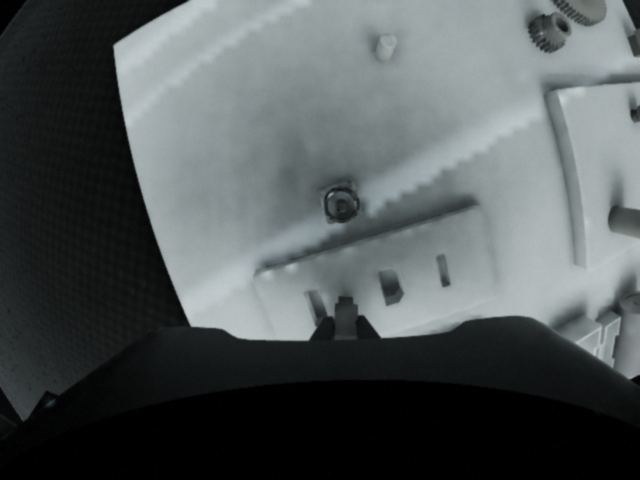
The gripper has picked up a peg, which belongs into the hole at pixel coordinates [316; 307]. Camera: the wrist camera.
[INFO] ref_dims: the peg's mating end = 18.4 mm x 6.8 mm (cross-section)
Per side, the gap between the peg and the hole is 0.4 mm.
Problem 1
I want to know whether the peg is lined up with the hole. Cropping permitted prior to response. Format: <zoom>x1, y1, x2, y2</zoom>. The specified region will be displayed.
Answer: <zoom>300, 250, 410, 360</zoom>
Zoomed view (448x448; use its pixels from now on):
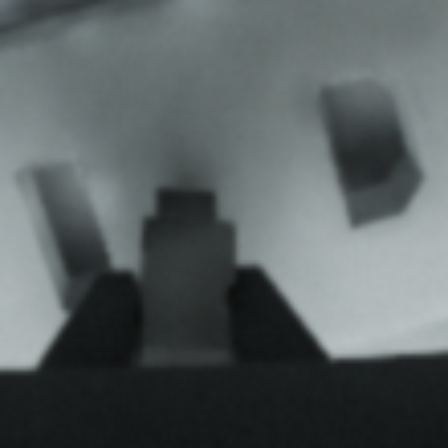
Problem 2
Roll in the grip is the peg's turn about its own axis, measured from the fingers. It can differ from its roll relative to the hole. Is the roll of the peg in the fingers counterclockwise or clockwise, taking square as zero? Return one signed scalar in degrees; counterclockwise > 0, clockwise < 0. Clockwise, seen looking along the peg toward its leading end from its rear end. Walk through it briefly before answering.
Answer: Across its leading end, its midline runs from (150, 256) to (207, 259)
Square in the fingers, that would run from (150, 258) to (207, 256)
So it's rolled about 6° clockwise
So: -6
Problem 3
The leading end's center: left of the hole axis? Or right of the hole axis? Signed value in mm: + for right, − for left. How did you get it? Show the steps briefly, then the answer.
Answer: Leading end at (179, 258), hole at (68, 235)
Gap along the axis ≈ 1.5 mm
Pushed straight in, it lands at (178, 252)
Its miss has a component of 110.6 px right
Scale that way ≈ 8.42 px/mm
Offset = 110.6 / 8.42 = 13.1 mm
So: 13.1
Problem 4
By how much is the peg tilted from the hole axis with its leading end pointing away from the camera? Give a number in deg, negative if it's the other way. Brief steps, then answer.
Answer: If it were straight, the peg would be seen about 24° from end-on
It's seen about 31° from end-on
Its rear end leans 31 - 24 = 7° farther from the camera, so its leading end points closer to the camera
So: -7
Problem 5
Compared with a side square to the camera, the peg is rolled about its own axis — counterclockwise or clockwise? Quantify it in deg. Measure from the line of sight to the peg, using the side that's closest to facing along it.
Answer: 7° clockwise
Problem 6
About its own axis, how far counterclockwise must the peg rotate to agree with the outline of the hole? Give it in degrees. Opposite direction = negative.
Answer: 21
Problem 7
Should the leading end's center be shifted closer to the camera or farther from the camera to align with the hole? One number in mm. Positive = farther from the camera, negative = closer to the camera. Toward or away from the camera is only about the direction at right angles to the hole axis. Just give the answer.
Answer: -1.8
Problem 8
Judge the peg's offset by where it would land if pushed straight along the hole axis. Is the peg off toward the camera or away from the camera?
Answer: away from the camera
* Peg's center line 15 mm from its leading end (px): (182, 329)
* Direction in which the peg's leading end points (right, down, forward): [0.05, -0.30, 0.95]
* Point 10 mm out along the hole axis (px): (63, 270)
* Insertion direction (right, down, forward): [0.05, -0.18, 0.98]
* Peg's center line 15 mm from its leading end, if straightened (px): (182, 314)
